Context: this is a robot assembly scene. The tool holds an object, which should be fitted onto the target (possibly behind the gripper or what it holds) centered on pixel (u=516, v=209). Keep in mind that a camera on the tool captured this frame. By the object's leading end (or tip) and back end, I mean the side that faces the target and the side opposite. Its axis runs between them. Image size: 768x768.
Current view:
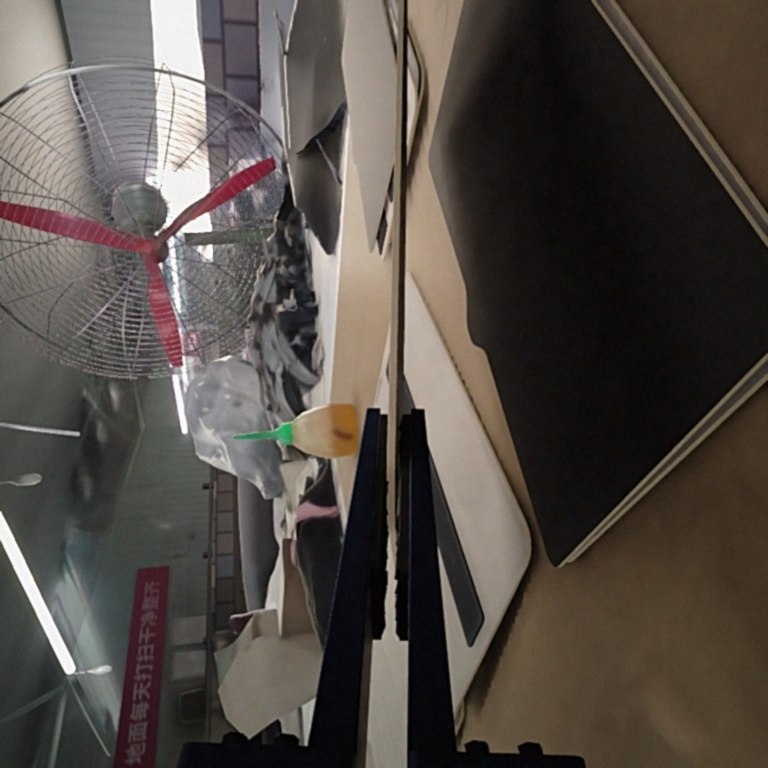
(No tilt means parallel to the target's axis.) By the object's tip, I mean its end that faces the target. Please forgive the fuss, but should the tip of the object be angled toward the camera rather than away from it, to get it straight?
No
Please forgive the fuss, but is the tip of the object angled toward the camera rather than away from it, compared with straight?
Yes
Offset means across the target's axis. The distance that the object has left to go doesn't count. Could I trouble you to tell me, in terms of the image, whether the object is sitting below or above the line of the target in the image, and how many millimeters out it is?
Below, 11 mm
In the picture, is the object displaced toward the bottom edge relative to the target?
Yes
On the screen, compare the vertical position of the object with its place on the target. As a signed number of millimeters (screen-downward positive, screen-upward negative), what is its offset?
+11 mm
